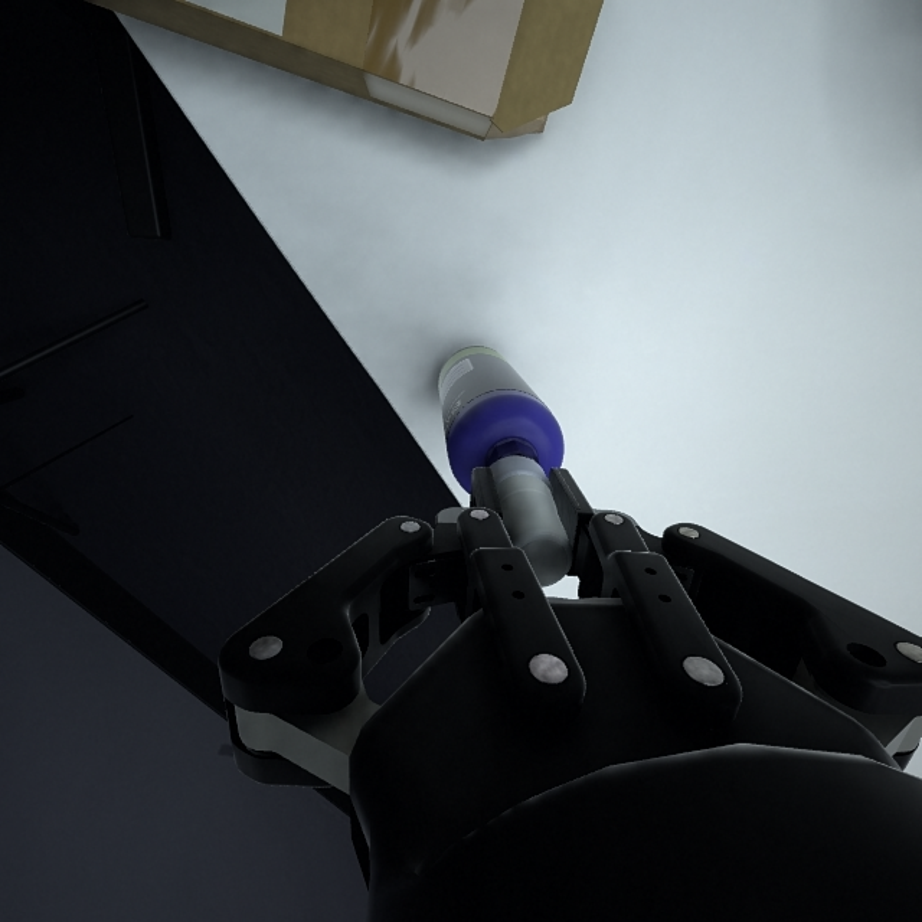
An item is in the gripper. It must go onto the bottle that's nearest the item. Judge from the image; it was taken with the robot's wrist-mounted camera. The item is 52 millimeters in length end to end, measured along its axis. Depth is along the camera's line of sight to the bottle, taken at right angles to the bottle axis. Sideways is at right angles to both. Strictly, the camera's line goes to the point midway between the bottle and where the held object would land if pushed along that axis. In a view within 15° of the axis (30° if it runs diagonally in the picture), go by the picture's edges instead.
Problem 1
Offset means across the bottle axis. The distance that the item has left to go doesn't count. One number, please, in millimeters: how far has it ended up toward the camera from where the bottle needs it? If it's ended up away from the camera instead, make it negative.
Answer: -4 mm

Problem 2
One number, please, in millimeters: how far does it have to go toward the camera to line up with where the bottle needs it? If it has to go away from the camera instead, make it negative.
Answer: +4 mm

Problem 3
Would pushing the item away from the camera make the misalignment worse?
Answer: Yes

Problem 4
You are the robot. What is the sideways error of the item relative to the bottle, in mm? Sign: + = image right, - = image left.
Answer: -3 mm

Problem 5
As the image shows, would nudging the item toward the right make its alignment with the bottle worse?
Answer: No

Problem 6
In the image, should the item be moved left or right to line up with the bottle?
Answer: Right
